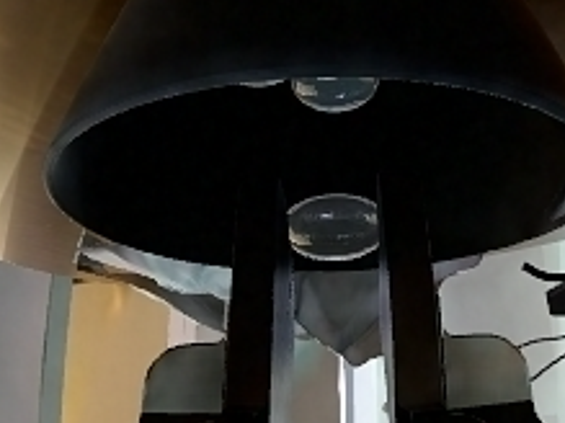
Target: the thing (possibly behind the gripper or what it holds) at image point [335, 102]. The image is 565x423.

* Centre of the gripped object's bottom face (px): (334, 209)
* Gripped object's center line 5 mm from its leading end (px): (335, 234)
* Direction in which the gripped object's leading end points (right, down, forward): [-0.01, -0.86, 0.52]
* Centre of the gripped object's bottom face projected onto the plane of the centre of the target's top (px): (331, 83)

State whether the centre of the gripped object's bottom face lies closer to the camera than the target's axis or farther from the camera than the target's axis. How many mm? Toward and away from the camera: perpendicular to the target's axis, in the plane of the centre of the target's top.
8.2 mm closer

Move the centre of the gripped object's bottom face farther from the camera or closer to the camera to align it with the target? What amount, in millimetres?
8.2 mm farther

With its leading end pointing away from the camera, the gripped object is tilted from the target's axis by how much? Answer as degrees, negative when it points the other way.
3

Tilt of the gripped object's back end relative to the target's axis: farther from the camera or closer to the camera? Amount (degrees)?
3° closer
